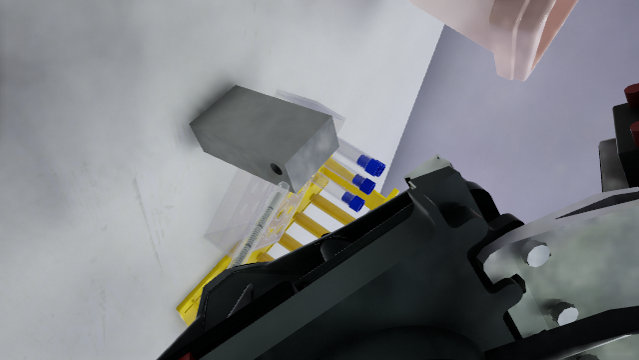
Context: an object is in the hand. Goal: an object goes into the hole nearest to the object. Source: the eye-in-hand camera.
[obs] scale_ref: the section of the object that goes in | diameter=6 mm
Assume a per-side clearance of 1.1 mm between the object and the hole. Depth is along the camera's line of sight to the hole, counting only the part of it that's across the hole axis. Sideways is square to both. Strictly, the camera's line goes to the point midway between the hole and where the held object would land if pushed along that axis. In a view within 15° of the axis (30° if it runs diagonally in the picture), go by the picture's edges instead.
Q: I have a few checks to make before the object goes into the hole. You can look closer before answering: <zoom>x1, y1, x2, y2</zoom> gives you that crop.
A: <zoom>240, 150, 340, 250</zoom>
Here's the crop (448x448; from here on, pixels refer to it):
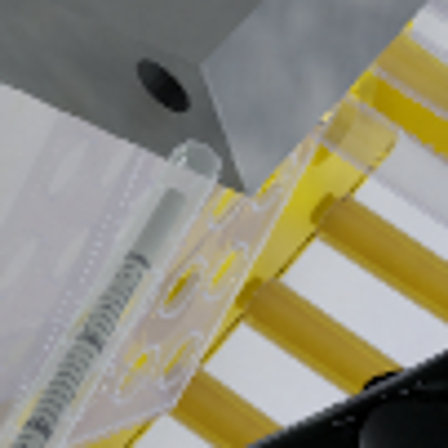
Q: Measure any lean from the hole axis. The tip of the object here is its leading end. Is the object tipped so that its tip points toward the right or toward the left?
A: Its tip points toward the left.
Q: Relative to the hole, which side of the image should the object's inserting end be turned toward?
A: Right
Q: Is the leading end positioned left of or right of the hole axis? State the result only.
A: right
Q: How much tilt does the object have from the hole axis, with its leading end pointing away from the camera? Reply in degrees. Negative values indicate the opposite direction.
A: 19.2
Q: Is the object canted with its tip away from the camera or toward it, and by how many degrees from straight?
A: Tip away from the camera, 19.2°
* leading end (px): [201, 153]
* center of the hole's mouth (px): [162, 86]
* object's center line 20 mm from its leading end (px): [133, 268]
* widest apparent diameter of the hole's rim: 70 px
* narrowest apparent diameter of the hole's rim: 29 px
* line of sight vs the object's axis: 47.7°
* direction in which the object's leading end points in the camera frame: [0.33, -0.63, 0.71]
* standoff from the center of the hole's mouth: 2.8 mm
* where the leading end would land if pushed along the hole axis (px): [216, 137]
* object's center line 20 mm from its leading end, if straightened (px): [91, 271]
